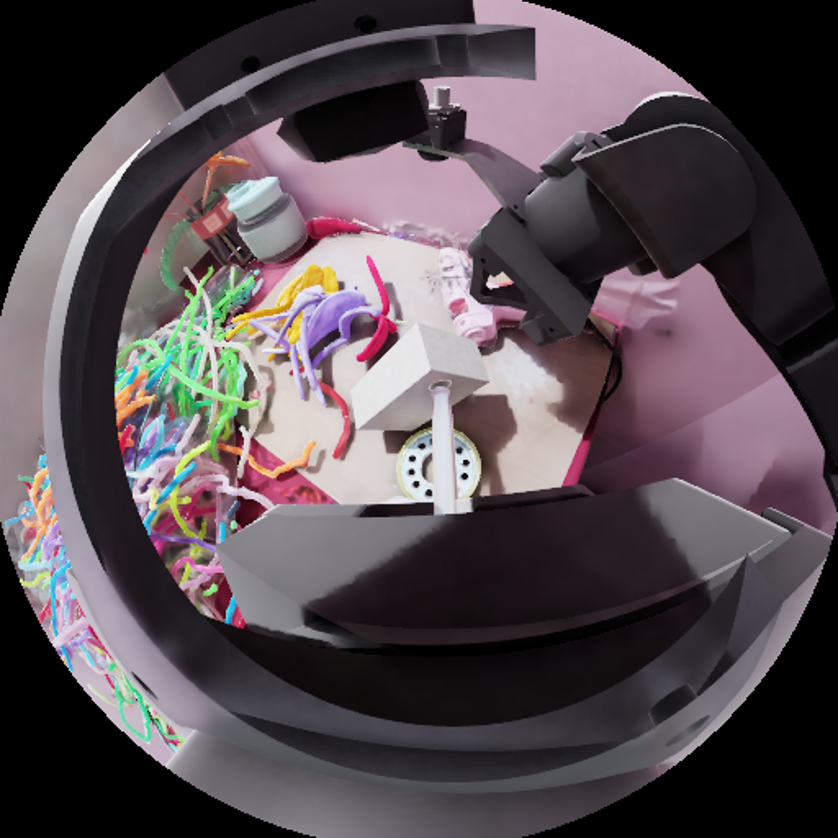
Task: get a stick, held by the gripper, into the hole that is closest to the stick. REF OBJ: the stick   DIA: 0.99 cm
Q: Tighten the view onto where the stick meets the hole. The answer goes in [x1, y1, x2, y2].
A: [350, 320, 520, 490]
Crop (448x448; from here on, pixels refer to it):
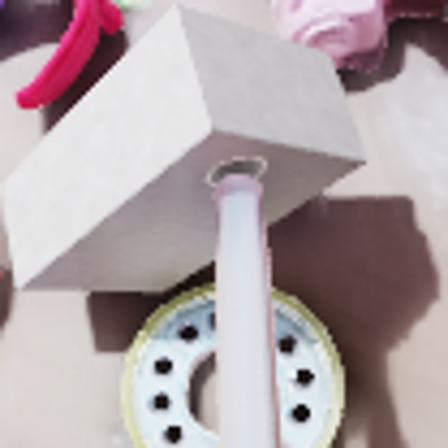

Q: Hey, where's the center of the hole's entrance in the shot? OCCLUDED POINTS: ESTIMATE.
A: (236, 172)

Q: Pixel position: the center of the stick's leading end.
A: (238, 192)

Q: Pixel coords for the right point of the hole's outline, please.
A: (264, 164)

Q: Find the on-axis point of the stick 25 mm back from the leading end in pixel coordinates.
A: (243, 281)

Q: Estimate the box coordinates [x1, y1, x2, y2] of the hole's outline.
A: [208, 158, 263, 186]

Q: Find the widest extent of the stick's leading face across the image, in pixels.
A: 48

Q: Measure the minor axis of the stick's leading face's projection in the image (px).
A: 37

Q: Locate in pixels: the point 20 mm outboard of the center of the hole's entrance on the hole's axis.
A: (262, 263)

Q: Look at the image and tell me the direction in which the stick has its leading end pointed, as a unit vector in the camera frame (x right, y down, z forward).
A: [0.02, -0.71, 0.70]

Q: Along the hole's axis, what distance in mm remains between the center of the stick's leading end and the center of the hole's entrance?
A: 3 mm

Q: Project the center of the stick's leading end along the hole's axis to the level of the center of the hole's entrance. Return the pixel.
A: (235, 180)

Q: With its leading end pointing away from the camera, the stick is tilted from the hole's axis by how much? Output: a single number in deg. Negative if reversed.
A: 27.8

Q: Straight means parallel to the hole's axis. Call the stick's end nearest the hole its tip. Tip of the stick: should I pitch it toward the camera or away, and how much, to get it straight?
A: Toward, 27.8°

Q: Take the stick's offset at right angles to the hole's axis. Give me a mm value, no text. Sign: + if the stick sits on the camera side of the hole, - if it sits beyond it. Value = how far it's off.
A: -4

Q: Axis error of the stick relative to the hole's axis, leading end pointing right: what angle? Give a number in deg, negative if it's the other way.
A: 8.1
